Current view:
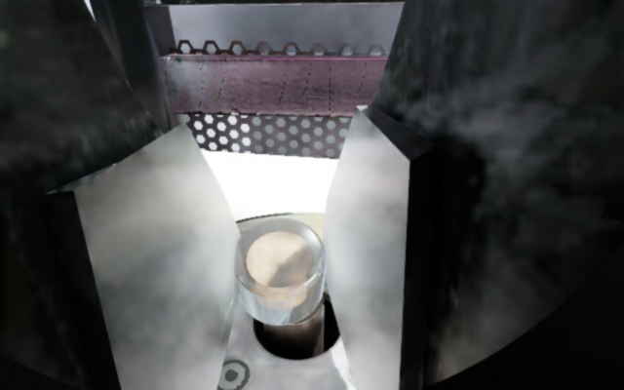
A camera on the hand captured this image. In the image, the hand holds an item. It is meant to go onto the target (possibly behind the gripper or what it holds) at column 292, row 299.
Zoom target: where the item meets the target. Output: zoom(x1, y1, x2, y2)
zoom(190, 220, 350, 380)
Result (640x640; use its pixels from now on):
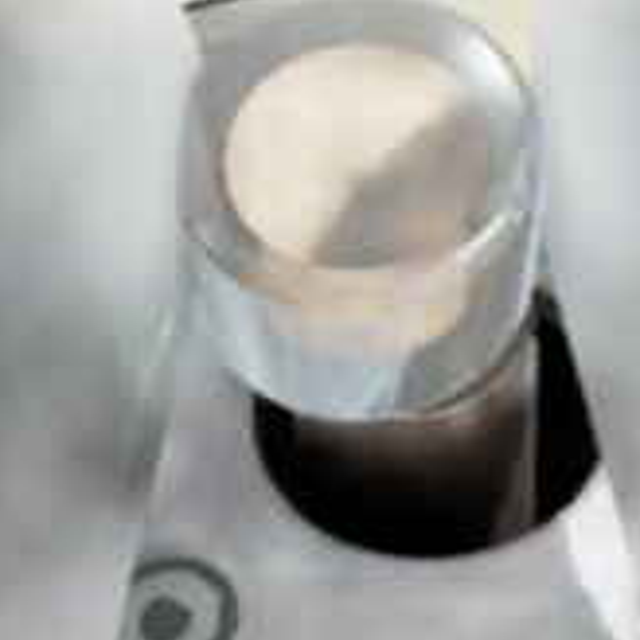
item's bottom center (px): (365, 258)
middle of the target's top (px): (410, 316)
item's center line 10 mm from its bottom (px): (360, 185)
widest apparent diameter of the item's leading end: 340 px
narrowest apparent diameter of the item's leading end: 303 px
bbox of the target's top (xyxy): [284, 229, 536, 416]
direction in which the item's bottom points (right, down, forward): [-0.03, 0.68, 0.73]
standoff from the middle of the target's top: 4.3 mm
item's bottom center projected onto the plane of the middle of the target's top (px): (368, 301)
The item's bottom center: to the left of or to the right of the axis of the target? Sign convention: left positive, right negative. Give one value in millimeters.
3.0
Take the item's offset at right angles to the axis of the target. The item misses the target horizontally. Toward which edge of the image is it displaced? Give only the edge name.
left
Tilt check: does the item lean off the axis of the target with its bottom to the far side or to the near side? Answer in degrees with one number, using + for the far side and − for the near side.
18
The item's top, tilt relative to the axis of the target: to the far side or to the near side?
near side
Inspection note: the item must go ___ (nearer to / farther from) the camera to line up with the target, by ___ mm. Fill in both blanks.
Nearer to, 1.9 mm
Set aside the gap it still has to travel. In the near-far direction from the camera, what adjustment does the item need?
Move it nearer the camera.
